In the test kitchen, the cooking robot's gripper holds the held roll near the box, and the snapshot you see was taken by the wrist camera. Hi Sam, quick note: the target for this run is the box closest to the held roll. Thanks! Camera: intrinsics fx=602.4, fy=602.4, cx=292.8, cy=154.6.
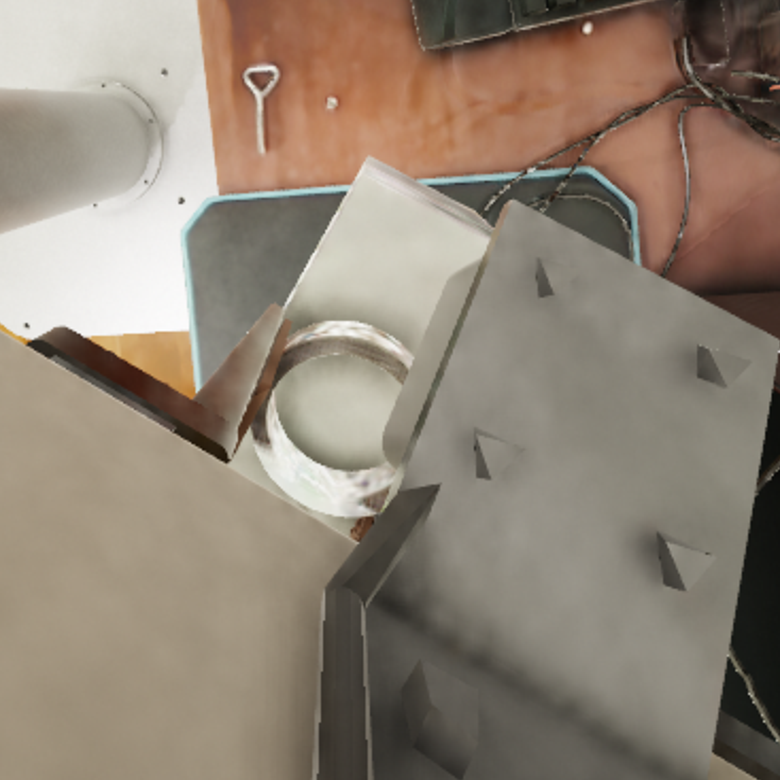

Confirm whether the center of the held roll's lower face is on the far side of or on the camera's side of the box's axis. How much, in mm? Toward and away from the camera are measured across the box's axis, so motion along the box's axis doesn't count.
Far side, 6 mm
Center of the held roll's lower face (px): [344, 404]
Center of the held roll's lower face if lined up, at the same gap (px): [348, 381]
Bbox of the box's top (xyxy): [191, 168, 529, 569]
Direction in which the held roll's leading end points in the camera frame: [0.15, -0.10, 0.98]
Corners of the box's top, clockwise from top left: [359, 168], [529, 260], [341, 569], [191, 475]
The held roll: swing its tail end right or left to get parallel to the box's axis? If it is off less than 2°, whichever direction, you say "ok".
ok
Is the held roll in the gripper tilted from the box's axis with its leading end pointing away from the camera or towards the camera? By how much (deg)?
Towards, 1°
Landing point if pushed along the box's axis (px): [345, 397]
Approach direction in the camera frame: [0.16, -0.08, 0.98]
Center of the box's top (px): [349, 374]
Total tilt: 1°
